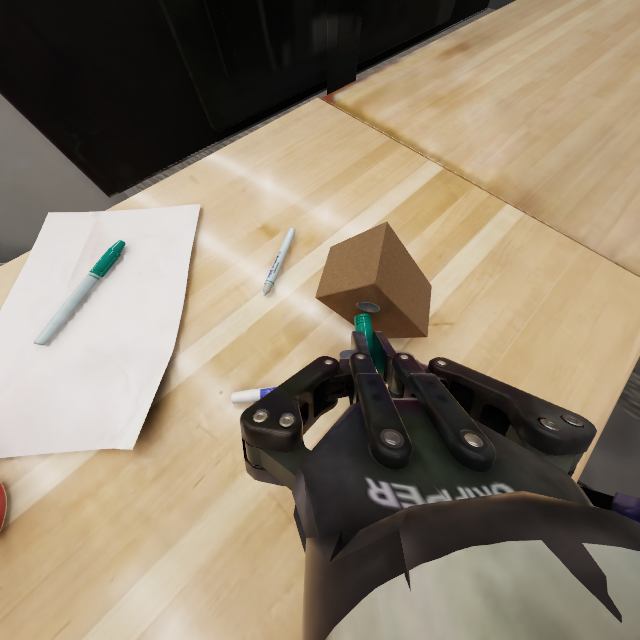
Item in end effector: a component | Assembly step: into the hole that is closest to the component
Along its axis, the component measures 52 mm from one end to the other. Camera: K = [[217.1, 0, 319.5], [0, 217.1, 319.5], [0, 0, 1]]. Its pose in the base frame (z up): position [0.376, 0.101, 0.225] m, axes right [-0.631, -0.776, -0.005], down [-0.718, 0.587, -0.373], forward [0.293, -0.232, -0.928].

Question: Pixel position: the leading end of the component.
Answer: (362, 316)

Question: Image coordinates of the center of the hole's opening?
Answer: (367, 307)

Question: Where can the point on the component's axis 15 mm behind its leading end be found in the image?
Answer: (364, 333)

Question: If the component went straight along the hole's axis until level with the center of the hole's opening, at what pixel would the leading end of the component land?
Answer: (363, 311)

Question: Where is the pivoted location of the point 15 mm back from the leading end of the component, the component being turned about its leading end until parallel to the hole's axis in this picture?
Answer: (358, 333)

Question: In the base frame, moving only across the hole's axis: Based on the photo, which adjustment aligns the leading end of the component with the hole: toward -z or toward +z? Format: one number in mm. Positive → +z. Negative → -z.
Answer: +9.4

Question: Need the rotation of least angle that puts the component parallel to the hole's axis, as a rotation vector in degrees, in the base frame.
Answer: [-2, -2, -16]

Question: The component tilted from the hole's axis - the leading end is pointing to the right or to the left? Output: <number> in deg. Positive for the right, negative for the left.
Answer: -15.9

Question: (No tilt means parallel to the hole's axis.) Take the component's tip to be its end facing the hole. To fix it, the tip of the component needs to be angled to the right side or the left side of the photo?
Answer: It needs to be angled to the right side.

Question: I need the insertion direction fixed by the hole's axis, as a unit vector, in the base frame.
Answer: [0.59, -0.81, 0.00]

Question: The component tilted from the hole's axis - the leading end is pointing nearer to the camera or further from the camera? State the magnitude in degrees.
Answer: Further, 1.5 degrees

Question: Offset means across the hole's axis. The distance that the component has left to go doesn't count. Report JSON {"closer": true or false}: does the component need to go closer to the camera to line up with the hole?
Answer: {"closer": true}

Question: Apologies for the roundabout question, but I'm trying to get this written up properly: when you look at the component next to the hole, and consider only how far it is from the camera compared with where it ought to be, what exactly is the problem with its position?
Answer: It's too far from the camera

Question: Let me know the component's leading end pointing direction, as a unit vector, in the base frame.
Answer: [0.79, -0.62, -0.05]
